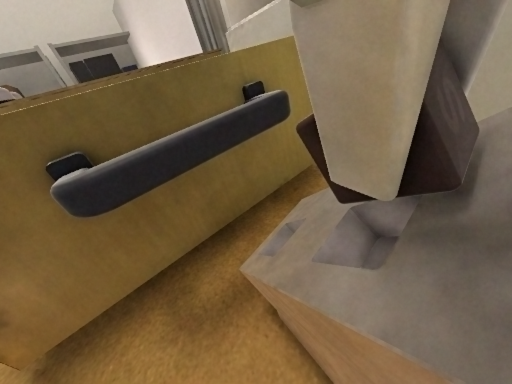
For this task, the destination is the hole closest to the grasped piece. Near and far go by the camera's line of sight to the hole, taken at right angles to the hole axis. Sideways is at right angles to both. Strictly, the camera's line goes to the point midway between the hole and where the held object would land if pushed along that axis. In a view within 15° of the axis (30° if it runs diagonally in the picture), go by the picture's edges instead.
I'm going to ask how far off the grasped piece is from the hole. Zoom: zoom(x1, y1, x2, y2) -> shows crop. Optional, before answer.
zoom(212, 0, 512, 300)
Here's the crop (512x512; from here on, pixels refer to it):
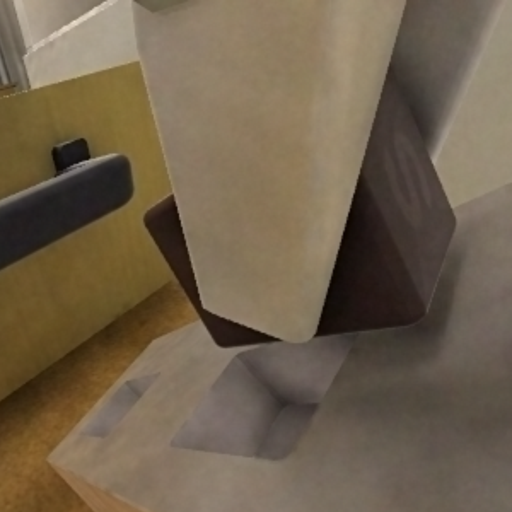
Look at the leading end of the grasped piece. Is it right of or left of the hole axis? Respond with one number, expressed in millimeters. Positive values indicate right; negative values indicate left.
+21.5
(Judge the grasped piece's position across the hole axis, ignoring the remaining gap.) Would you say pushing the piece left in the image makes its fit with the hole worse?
No
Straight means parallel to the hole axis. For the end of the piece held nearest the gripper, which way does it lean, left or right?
right
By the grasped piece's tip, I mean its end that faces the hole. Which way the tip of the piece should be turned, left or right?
It should be turned to the right.
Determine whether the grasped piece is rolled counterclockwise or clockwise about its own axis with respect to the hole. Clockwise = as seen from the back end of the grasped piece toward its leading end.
Counterclockwise
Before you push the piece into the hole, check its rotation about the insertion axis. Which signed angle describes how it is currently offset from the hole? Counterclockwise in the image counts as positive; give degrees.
+6.5°
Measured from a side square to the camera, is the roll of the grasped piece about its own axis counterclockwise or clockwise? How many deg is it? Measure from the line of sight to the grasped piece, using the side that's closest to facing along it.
Clockwise, 25.2°
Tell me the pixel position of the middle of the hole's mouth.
[254, 391]
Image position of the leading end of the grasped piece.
[327, 295]
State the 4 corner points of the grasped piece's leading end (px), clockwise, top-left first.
[277, 278], [461, 226], [428, 330], [216, 353]
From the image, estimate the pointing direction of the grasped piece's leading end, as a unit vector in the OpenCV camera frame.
[0.55, 0.82, 0.16]
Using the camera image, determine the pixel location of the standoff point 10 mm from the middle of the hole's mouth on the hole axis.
[221, 355]
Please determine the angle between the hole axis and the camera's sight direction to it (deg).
64.0°
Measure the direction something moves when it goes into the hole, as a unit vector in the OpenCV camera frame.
[0.68, 0.73, 0.01]
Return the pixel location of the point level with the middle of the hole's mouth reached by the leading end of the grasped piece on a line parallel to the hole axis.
[352, 322]
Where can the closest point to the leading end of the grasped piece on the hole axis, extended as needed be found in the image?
[231, 366]
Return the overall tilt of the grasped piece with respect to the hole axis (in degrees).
12.7°
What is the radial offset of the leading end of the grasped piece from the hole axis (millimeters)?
21.6 mm
